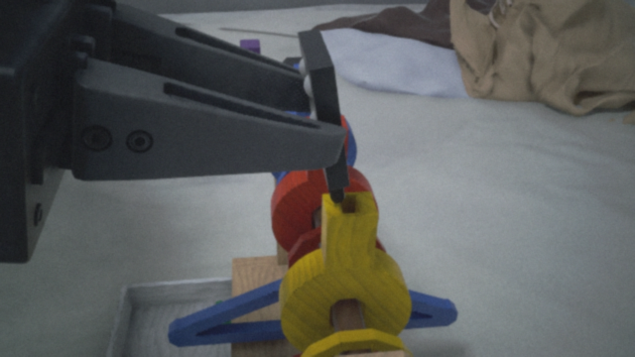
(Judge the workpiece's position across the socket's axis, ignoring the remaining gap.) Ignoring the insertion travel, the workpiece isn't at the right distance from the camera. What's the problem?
It's too far from the camera.
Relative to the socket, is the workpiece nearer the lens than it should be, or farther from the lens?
Farther
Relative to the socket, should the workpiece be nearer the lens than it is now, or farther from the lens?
Nearer
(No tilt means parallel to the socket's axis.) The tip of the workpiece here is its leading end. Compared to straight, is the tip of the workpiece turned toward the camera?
No
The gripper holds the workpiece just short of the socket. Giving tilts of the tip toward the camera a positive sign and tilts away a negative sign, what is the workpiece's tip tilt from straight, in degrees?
-2°
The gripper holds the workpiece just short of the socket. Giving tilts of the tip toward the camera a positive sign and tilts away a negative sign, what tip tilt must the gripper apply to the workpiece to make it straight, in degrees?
+2°
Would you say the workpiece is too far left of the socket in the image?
Yes
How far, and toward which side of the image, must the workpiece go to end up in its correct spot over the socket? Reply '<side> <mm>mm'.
right 5mm
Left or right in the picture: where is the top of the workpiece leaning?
Left
